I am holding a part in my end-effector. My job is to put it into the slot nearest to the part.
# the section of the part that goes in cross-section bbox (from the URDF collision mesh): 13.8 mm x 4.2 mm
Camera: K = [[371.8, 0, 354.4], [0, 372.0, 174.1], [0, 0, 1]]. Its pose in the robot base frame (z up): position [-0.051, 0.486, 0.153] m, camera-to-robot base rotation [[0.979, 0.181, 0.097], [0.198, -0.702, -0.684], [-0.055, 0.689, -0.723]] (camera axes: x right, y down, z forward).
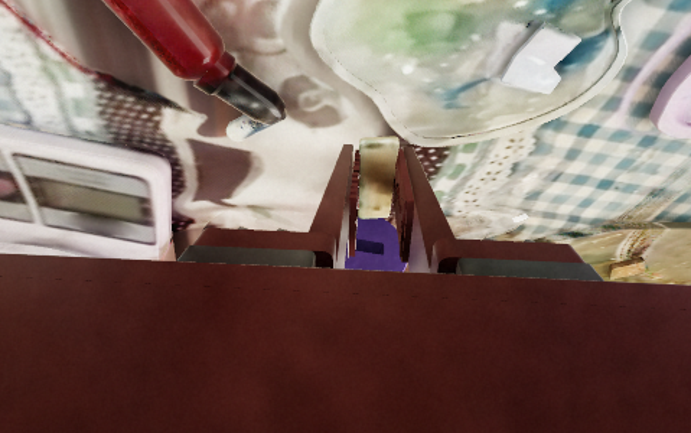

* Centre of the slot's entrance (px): (365, 246)
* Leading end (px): (373, 216)
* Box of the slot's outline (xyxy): [347, 237, 384, 255]
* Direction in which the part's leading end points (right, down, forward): [-0.02, 0.82, 0.57]
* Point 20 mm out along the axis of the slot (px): (377, 216)
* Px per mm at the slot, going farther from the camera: 1.9
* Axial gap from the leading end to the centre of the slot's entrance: 9.9 mm
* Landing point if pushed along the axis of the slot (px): (367, 230)

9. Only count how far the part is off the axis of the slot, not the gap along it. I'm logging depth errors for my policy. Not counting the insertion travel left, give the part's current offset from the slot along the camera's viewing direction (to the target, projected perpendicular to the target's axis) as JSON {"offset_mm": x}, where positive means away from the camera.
{"offset_mm": 8.5}

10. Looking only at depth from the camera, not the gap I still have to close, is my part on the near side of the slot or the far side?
It's on the far side.

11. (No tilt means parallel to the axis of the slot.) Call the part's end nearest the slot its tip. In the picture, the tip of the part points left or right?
right

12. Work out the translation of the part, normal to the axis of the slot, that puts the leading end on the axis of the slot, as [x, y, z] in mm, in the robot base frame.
[-0.6, 0.0, 8.6]

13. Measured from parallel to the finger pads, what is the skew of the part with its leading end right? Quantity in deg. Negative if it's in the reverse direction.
-0.2

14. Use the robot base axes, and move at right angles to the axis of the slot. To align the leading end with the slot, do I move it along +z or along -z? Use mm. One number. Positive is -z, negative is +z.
-8.6

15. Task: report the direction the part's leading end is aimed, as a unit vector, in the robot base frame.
[0.19, -0.97, 0.16]

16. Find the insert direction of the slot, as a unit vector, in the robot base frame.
[0.00, -1.00, 0.00]

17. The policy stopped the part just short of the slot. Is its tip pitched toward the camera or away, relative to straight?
Its tip is pitched toward the camera.

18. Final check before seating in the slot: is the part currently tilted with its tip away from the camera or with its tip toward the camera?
It is tilted with its tip 6.1° toward the camera.
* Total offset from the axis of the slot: 8.6 mm
